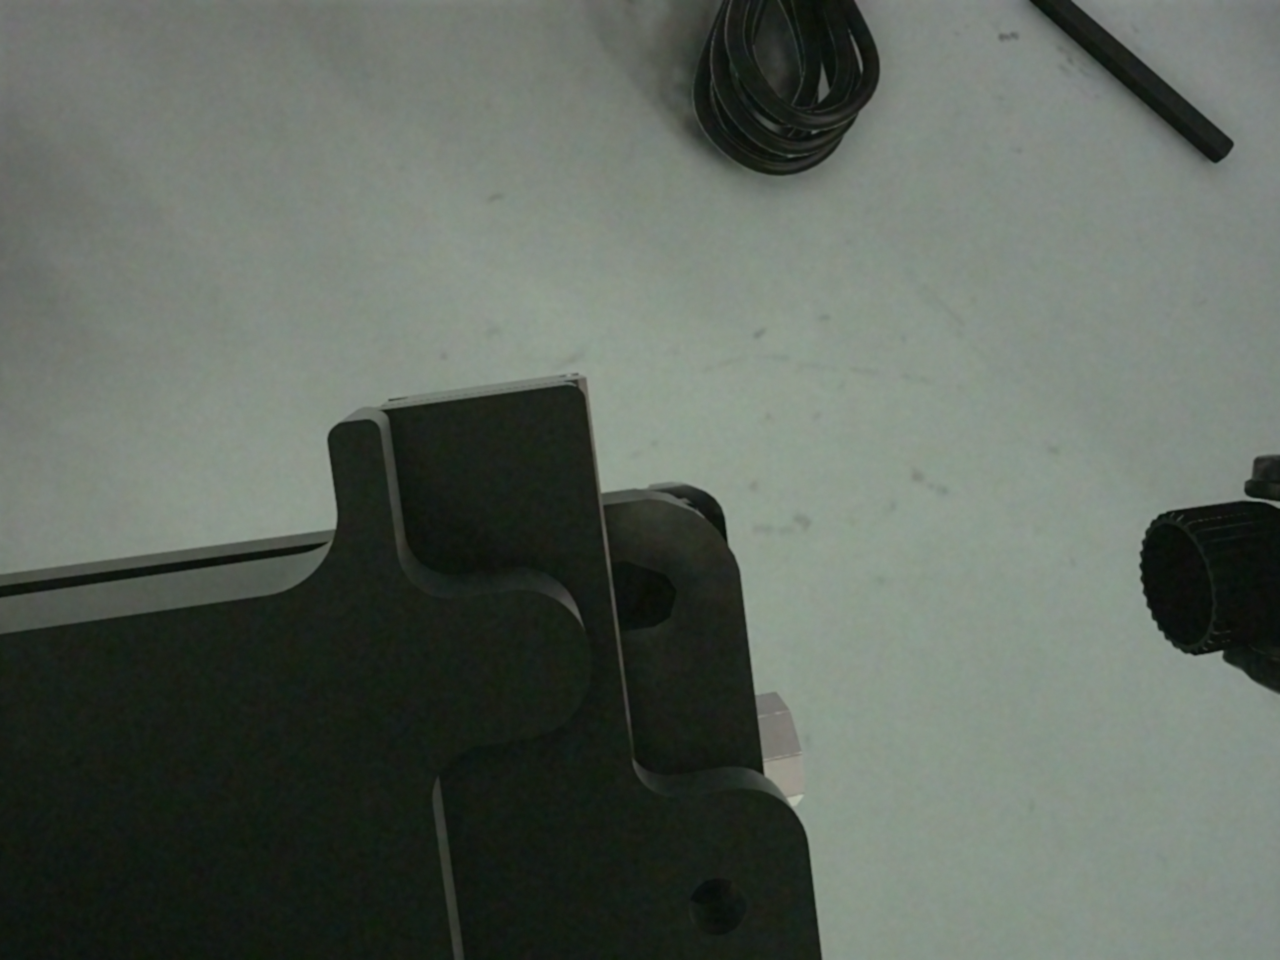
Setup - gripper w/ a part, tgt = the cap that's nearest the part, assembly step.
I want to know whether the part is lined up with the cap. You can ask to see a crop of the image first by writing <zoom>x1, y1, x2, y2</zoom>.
<zoom>540, 220, 1280, 960</zoom>
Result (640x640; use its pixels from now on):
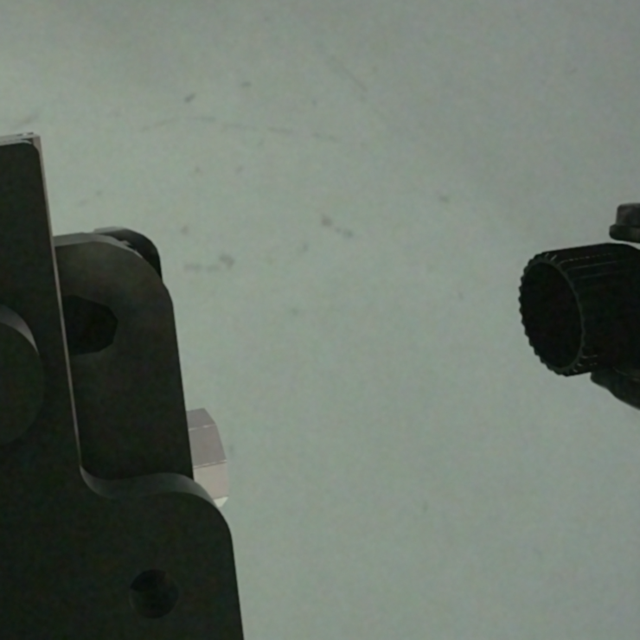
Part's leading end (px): x=212, y=456
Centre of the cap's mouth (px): x=550, y=315
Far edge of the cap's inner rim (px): x=524, y=321
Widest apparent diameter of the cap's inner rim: 107 px
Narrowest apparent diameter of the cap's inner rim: 56 px
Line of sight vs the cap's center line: 60°
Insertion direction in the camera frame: [0.97, -0.15, 0.19]
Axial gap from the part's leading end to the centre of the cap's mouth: 45 mm
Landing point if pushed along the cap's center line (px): x=550, y=391

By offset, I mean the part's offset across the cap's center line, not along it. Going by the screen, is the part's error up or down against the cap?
The error is down on the screen.

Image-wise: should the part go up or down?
Up

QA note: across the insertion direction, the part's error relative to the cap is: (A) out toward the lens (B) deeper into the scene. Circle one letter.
B

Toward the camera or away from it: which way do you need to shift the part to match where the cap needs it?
Toward
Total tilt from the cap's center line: 0°
